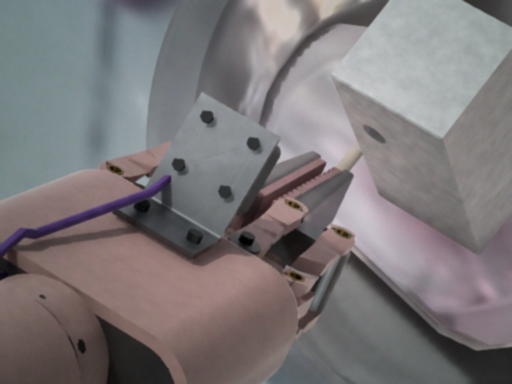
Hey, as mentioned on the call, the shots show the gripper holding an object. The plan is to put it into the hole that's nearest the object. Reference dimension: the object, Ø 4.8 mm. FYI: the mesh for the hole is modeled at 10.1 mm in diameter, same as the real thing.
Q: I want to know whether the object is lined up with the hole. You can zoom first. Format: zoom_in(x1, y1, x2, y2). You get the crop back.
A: zoom_in(330, 80, 430, 180)
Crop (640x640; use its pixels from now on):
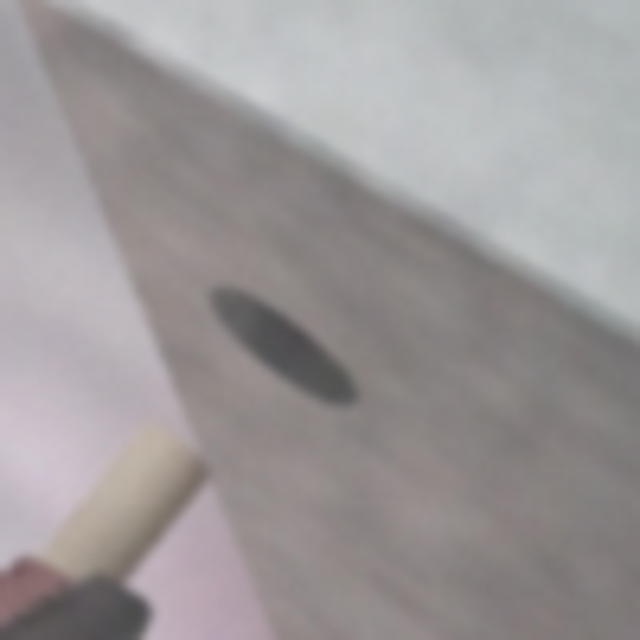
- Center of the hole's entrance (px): [282, 346]
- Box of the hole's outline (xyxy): [208, 286, 357, 406]
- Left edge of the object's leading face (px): [142, 423]
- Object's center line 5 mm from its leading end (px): [122, 519]
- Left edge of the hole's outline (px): [209, 289]
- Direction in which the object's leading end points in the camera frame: [0.61, -0.76, 0.22]
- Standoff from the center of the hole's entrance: 6 mm
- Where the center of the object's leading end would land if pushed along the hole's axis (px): [239, 369]
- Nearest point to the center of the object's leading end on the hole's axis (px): [218, 428]
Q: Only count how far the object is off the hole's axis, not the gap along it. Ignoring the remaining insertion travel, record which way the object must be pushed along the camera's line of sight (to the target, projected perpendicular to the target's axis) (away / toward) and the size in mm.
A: Toward, 9 mm
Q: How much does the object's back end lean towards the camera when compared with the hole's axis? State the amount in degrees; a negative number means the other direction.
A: 0
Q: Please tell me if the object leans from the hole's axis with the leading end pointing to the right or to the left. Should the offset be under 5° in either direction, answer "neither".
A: neither
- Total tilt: 1°
